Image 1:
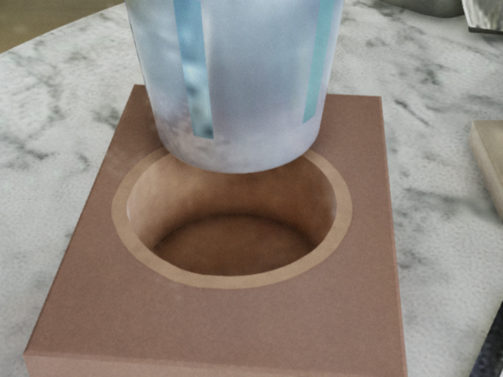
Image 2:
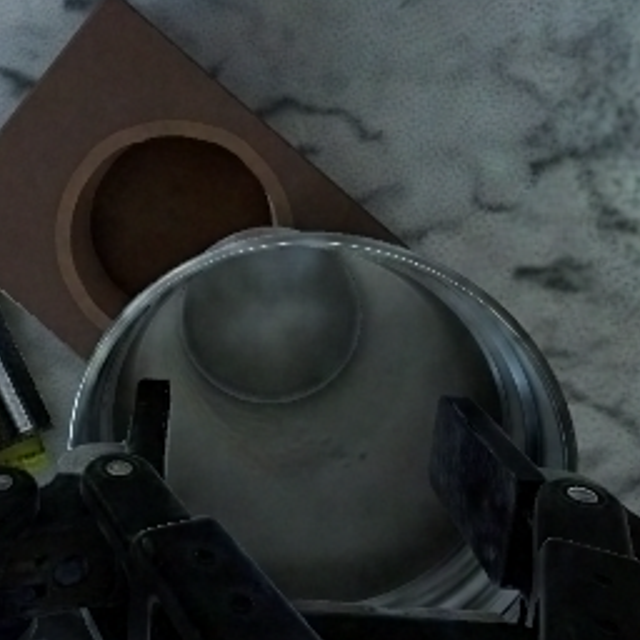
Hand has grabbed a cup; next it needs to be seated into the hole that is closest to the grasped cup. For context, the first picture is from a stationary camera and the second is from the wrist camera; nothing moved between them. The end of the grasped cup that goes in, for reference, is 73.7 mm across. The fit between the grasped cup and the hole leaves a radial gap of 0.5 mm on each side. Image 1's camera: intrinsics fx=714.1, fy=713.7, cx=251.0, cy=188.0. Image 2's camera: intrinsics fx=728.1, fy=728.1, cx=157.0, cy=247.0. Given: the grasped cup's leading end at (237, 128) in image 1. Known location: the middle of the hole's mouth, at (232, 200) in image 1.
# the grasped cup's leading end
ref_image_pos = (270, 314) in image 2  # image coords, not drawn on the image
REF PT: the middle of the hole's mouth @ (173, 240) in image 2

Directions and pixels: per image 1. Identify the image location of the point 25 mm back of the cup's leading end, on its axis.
(236, 74)
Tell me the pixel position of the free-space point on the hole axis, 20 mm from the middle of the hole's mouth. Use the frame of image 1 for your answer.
(231, 155)
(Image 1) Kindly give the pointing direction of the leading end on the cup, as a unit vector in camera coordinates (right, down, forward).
[0.00, 0.78, 0.63]
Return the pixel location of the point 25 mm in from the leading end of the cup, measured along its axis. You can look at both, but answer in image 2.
(275, 334)
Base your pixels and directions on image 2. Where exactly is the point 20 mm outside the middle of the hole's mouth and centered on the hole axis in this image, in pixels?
(168, 249)
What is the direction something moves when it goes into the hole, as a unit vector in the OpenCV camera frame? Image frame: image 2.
[0.09, -0.17, 0.98]
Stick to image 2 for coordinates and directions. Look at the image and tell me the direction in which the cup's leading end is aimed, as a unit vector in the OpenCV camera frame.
[0.08, -0.18, 0.98]
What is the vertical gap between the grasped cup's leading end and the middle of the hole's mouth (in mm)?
0.6 mm
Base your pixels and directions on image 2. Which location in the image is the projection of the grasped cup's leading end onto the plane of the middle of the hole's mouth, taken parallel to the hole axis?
(270, 313)
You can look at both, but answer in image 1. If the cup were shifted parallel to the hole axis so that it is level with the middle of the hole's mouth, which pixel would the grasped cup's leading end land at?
(237, 130)
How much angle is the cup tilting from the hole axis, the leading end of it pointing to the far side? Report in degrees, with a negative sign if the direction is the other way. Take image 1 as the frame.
-0.8
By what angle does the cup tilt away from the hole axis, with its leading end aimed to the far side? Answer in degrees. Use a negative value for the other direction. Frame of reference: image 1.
-0.8
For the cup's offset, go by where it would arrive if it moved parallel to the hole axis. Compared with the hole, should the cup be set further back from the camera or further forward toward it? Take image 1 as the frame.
Further forward
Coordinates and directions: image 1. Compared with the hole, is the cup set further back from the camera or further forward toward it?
Further back
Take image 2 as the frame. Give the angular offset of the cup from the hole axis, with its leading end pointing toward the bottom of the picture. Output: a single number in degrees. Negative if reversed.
-0.4
